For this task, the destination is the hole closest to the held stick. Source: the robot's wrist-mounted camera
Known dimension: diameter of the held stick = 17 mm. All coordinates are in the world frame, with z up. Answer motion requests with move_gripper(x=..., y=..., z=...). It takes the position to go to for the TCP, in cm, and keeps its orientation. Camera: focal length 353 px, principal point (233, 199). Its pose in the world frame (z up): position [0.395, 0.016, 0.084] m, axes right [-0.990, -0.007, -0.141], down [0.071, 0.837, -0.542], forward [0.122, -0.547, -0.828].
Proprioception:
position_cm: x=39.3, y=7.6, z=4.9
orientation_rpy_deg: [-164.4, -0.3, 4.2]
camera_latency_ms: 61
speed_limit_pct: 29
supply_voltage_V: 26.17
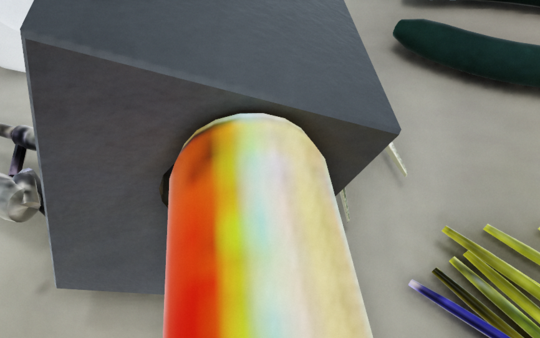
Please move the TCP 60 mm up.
move_gripper(x=39.3, y=7.6, z=10.9)

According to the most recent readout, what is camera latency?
61 ms
